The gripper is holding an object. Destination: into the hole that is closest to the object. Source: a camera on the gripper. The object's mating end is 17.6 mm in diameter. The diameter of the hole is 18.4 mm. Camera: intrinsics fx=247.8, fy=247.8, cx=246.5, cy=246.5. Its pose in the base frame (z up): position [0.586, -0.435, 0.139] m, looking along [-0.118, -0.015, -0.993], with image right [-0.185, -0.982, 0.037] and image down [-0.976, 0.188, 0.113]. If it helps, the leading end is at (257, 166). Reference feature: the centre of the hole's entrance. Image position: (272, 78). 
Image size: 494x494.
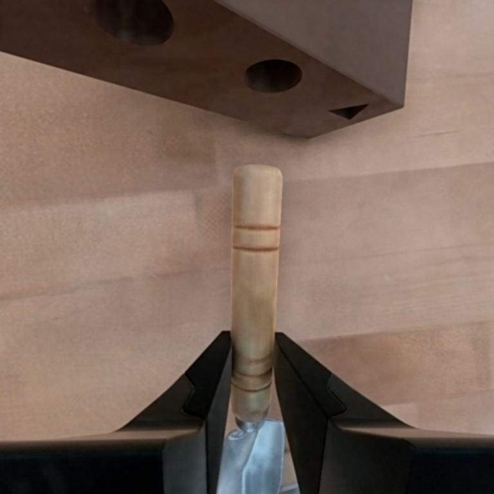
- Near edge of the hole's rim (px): (273, 59)
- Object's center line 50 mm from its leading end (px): (254, 303)
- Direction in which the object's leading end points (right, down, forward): [0.02, -0.98, -0.19]
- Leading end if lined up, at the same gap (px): (270, 162)
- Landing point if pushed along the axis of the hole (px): (258, 87)
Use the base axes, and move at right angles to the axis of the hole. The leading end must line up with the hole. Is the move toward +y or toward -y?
-y
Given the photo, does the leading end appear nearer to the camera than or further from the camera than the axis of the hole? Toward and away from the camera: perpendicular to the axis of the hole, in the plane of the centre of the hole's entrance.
Further
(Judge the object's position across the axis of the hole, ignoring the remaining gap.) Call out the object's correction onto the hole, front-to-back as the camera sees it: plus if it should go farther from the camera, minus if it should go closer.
-5 mm
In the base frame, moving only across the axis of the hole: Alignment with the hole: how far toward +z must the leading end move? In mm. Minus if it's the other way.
5
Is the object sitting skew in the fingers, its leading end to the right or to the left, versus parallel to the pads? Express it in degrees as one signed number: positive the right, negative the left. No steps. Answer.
-0.5
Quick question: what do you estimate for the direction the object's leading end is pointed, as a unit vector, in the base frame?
[0.98, -0.20, 0.08]
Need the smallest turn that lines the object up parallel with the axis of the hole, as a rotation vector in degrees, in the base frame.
[1, 4, 0]
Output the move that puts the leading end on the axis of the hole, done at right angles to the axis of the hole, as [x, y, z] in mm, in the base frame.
[-0.7, -3.6, 5.4]
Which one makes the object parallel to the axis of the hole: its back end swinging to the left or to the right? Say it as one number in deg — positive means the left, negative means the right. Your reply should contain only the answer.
-0.4
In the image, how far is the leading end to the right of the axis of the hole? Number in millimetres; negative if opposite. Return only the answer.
-4
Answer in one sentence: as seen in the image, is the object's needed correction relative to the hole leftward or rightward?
Its needed correction is rightward.
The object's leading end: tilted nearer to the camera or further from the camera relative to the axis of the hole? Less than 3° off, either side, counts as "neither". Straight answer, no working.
Nearer
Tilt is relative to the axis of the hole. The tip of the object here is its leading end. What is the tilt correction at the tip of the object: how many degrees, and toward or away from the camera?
4.5° away from the camera
